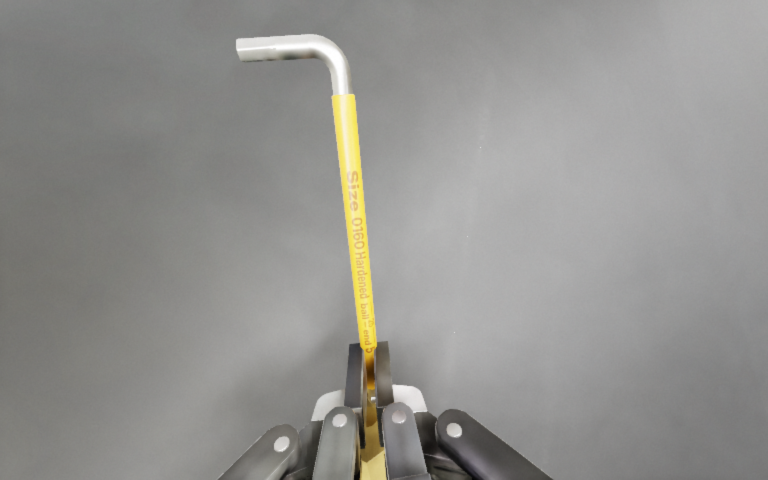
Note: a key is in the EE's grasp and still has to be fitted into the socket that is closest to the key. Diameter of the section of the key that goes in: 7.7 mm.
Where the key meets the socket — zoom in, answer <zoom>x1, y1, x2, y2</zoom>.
<zoom>340, 360, 440, 460</zoom>
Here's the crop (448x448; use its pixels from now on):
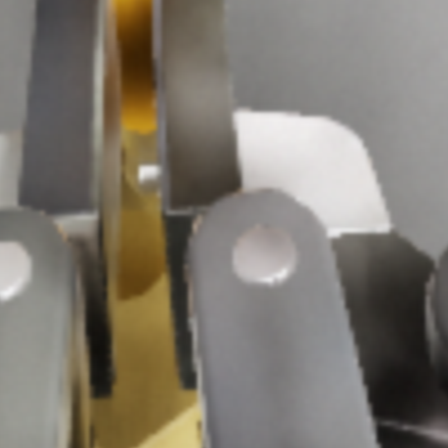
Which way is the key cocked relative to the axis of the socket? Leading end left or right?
left
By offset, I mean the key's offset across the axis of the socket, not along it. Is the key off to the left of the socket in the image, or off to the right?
It's off to the right.
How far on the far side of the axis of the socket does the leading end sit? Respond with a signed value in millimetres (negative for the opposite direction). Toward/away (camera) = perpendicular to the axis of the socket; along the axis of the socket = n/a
7.1
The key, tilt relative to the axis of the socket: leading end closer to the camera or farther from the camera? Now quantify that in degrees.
farther, 2°
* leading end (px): [153, 178]
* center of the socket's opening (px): [121, 254]
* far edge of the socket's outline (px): [113, 211]
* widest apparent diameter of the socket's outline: 105 px
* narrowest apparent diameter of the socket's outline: 87 px
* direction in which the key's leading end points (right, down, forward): [0.06, 0.92, 0.39]
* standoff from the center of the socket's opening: 1.2 mm
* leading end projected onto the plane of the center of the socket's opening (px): [155, 186]
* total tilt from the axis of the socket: 4°
